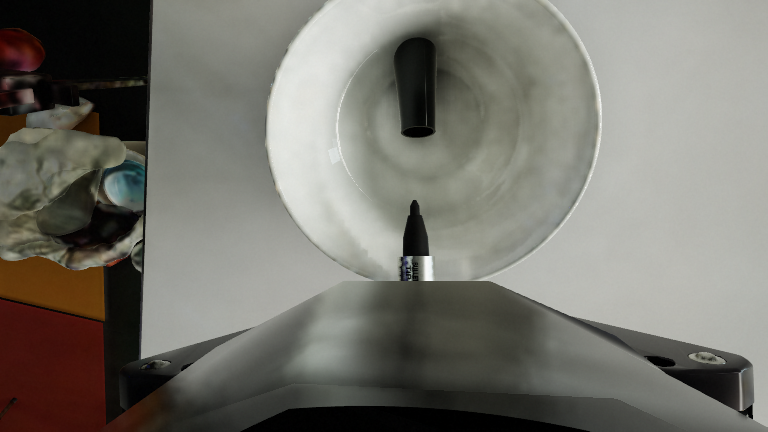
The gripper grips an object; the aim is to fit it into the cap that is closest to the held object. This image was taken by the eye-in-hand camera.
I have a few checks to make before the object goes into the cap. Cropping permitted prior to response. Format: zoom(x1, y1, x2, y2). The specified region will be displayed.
zoom(290, 90, 490, 290)
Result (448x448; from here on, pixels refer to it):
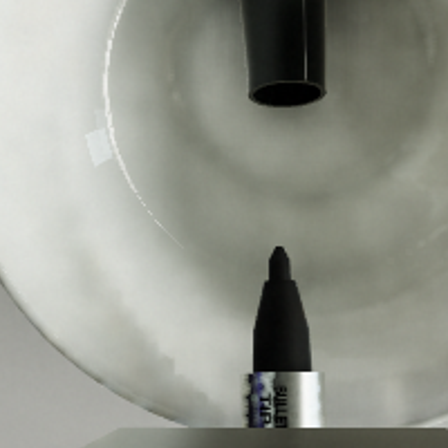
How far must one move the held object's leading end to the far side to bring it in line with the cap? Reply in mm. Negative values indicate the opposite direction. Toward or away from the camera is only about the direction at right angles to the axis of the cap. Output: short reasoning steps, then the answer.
Leading end at (279, 245), cap at (287, 94)
Gap along the axis ≈ 31.6 mm
Pushed straight in, it lands at (274, 83)
Its miss has a component of 11.5 px to the near side
Scale that way ≈ 1.8 px/mm
Offset = 11.5 / 1.8 = 6.4 mm
Answer: +6.4
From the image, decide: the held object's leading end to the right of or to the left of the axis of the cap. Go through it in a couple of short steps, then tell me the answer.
Leading end at (279, 245), cap at (287, 94)
Gap along the axis ≈ 31.6 mm
Pushed straight in, it lands at (274, 83)
Its miss has a component of 12.1 px left
Scale that way ≈ 5.15 px/mm
Offset = 12.1 / 5.15 = 2.3 mm
Answer: Left
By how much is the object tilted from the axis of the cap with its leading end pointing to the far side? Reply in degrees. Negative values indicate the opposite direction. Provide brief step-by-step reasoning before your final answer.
If it were straight, the object would be seen about 79° from end-on
It's seen about 80° from end-on
Its rear end leans 80 - 79 = 1° to the far side, so its leading end points to the near side
Answer: -1
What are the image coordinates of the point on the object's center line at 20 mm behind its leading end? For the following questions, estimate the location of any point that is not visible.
(282, 352)
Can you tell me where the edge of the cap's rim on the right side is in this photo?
(321, 92)
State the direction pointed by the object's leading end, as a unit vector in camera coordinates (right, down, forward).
[-0.02, -0.99, 0.14]
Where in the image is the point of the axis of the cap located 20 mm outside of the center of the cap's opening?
(290, 192)
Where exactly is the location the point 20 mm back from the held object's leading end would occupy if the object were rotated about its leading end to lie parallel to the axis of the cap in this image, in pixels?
(282, 352)
